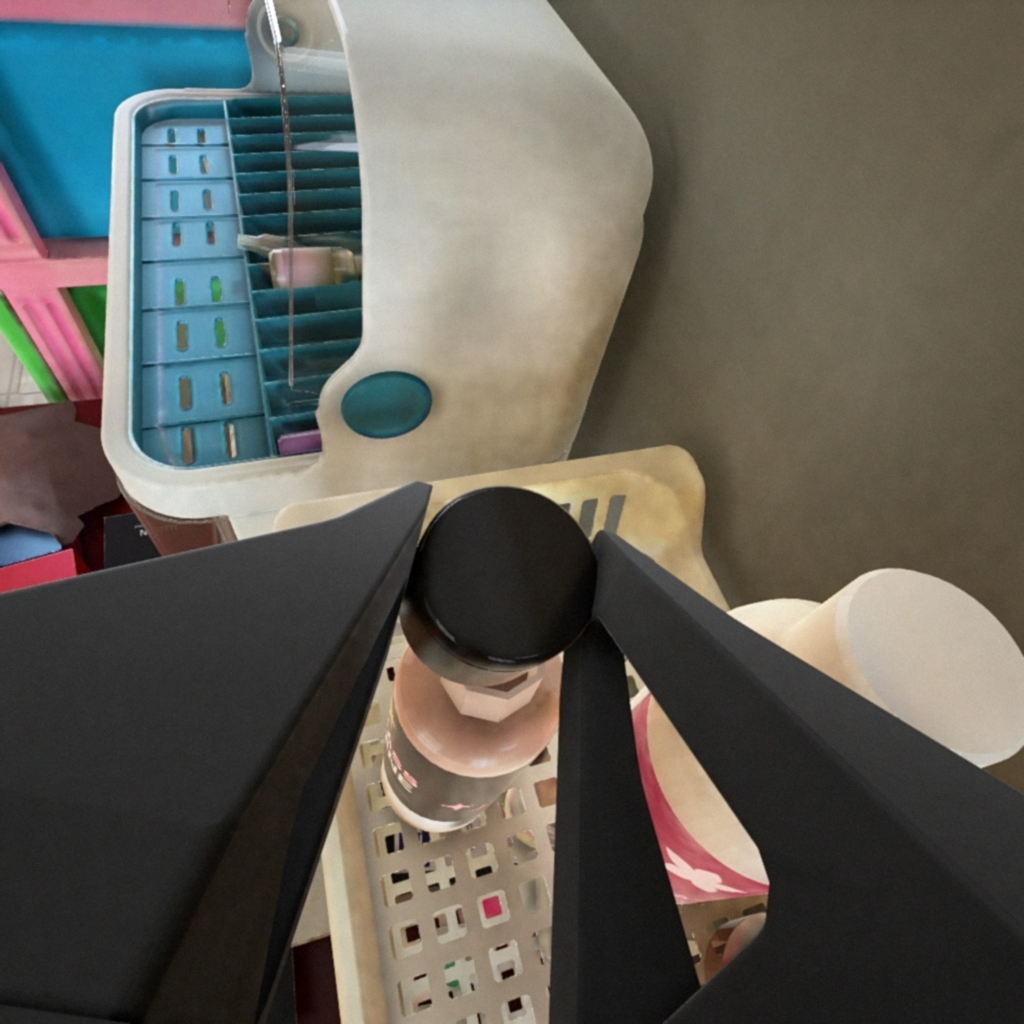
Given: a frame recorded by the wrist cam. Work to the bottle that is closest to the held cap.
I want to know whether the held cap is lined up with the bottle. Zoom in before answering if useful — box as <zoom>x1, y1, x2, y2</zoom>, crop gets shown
<zoom>310, 500, 610, 800</zoom>
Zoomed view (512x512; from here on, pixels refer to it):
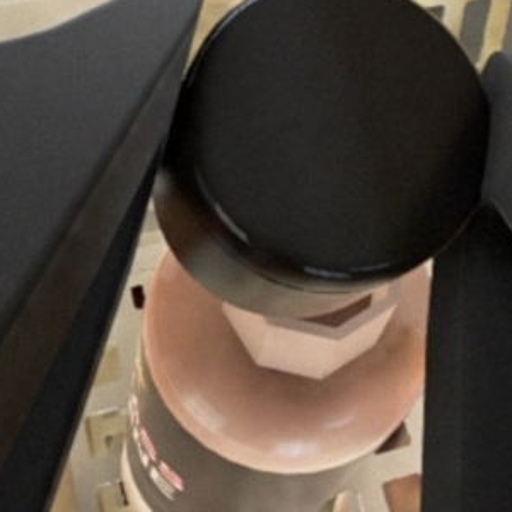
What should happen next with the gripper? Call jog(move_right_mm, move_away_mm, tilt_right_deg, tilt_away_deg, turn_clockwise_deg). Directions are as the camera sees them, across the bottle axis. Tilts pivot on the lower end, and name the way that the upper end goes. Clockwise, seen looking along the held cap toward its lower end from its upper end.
jog(5.4, 4.9, -7, 9, 0)
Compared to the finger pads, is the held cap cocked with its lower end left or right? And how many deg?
Left, 0.2°
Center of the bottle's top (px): (320, 251)
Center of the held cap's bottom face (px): (289, 178)
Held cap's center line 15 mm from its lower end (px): (321, 133)
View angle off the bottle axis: 22.8°
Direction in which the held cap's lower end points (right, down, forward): [-0.23, 0.38, 0.90]
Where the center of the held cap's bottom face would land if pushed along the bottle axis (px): (265, 276)
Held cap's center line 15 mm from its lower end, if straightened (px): (307, 102)
